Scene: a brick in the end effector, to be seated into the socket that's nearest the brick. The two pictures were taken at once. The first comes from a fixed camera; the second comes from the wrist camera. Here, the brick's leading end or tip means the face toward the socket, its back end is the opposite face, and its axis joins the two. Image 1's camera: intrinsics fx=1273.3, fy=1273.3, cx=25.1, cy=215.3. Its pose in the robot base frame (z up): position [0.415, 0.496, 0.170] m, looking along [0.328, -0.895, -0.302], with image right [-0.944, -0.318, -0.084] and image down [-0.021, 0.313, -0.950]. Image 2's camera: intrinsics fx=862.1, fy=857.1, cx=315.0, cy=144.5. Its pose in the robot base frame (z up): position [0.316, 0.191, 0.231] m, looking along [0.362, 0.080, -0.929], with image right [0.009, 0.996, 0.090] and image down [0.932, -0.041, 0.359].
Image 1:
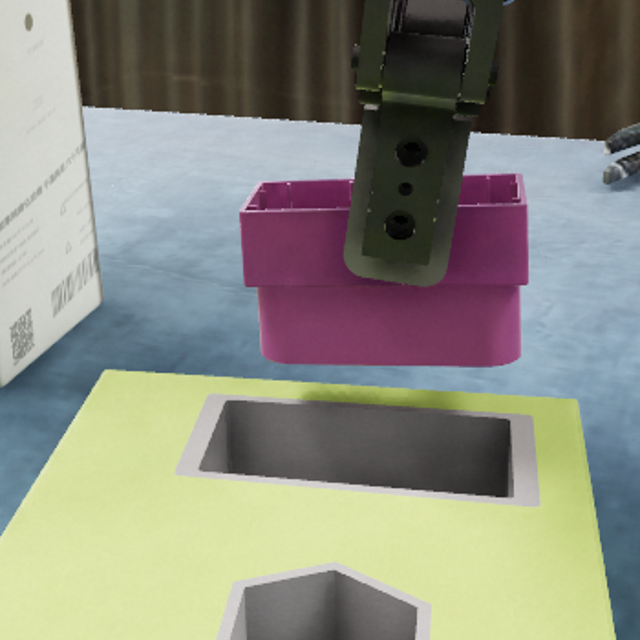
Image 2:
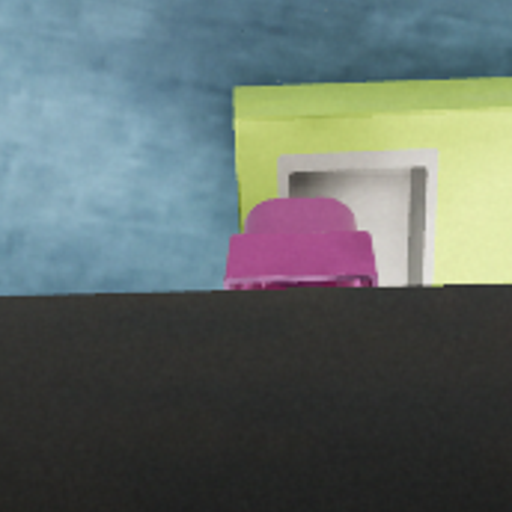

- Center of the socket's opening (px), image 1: x=356, y=444
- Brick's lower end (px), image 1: x=388, y=345
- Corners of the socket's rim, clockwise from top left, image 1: x=225, y=399, x=510, y=418, x=514, y=498, x=197, y=471
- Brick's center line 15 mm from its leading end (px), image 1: x=386, y=285
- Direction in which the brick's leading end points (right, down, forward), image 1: [0.11, 0.97, 0.23]
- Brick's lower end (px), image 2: x=302, y=299
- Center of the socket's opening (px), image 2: x=357, y=280
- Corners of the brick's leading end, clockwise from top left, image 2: x=242, y=198, x=357, y=195, x=355, y=389, x=252, y=392
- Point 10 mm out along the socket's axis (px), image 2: x=362, y=299
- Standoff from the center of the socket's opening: 18.1 mm
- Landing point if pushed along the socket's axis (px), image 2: x=297, y=264
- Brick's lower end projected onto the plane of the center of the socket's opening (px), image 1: x=388, y=413
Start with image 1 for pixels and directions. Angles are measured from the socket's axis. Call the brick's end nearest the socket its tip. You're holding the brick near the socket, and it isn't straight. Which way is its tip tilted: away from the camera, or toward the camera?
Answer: toward
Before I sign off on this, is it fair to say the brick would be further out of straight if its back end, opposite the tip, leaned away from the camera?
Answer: Yes
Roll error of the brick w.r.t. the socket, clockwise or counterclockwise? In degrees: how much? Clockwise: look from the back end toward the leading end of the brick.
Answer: 0 degrees
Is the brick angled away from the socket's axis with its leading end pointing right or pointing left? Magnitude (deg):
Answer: Right, 2 degrees
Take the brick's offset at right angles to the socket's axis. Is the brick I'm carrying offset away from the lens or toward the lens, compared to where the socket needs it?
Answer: It's offset away from the lens.
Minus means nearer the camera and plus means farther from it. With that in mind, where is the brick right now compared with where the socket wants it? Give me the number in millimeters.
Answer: +16.3 mm
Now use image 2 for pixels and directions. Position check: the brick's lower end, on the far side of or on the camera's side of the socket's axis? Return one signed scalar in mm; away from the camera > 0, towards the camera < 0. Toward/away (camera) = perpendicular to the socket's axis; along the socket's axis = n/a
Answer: -9.0
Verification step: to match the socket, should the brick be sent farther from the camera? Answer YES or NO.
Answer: YES
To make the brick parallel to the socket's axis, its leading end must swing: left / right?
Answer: Left
